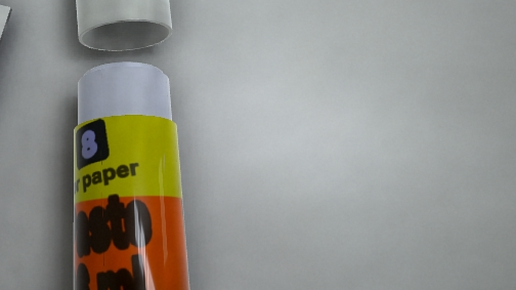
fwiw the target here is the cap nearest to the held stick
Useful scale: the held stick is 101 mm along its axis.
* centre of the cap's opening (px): (125, 36)
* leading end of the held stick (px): (123, 76)
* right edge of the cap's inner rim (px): (169, 33)
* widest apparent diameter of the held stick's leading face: 82 px
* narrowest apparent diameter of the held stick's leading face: 29 px
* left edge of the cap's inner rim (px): (81, 40)
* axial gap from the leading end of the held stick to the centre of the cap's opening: 13.0 mm
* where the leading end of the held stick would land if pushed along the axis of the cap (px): (119, 35)

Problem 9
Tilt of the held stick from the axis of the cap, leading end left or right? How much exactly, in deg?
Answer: 2.4° right

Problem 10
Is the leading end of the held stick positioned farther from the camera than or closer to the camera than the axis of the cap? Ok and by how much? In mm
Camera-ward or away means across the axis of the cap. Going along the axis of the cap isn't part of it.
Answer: 2.0 mm closer

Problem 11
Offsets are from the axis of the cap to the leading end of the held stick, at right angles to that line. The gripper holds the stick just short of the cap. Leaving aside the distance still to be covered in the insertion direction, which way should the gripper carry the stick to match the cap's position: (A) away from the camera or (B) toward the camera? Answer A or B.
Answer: A

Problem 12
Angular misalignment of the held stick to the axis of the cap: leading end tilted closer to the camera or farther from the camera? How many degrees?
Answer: 6.9° farther
